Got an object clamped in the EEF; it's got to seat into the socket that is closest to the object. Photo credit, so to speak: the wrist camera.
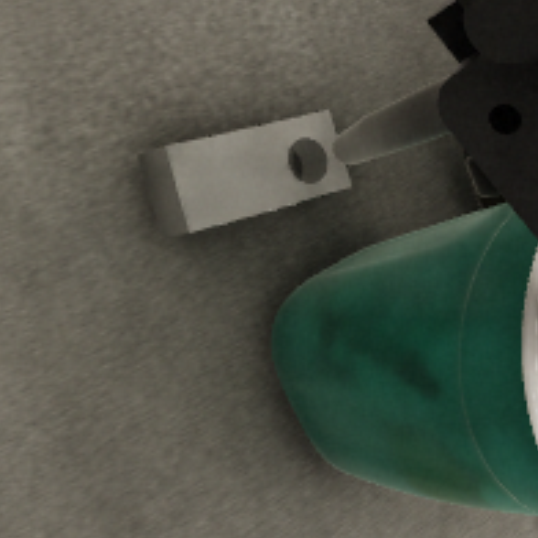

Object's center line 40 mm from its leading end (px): (416, 118)
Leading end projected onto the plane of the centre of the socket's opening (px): (317, 157)
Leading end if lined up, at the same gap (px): (336, 153)
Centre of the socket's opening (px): (308, 160)

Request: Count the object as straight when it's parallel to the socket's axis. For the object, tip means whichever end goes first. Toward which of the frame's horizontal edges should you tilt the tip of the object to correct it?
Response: Toward the top edge
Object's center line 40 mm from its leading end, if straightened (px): (436, 123)

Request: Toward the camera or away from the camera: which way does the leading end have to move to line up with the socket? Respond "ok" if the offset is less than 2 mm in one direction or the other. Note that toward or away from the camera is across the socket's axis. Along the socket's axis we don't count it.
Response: Toward

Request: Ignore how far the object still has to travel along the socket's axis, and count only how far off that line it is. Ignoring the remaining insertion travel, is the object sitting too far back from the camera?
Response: Yes.
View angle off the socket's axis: 32.6 degrees
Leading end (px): (345, 149)
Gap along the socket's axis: 14.6 mm

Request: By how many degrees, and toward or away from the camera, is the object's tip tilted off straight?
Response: 7.4 degrees, away from the camera.
